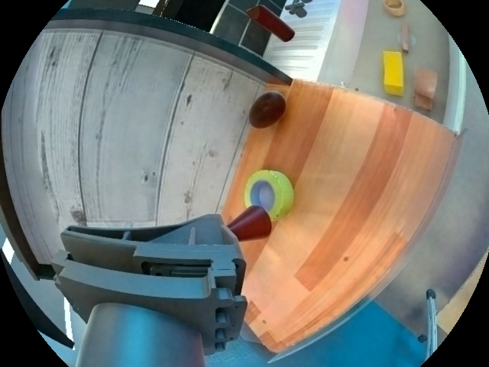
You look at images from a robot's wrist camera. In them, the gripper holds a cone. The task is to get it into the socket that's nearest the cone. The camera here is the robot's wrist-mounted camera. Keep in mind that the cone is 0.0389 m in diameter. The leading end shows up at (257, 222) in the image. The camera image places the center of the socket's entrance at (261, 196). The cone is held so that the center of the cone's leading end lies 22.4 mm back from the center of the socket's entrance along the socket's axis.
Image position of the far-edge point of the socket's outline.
(250, 198)
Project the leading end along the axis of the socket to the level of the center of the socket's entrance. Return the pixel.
(271, 219)
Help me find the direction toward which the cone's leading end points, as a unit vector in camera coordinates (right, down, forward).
[0.69, -0.12, 0.71]
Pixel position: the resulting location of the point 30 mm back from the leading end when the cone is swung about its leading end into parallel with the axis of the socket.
(235, 226)
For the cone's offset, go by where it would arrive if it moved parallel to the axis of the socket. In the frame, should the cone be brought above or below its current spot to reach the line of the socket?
Above
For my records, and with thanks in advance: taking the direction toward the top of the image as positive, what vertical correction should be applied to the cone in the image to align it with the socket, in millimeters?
+28.9 mm
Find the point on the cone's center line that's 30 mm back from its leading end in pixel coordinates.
(237, 231)
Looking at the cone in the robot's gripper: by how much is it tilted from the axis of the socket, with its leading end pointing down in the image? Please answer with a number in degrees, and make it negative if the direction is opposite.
-9
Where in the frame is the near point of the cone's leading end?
(271, 221)
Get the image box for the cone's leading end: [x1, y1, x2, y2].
[244, 205, 272, 239]
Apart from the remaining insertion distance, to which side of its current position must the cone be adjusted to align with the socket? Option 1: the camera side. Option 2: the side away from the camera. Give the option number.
2
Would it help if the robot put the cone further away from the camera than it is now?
Yes
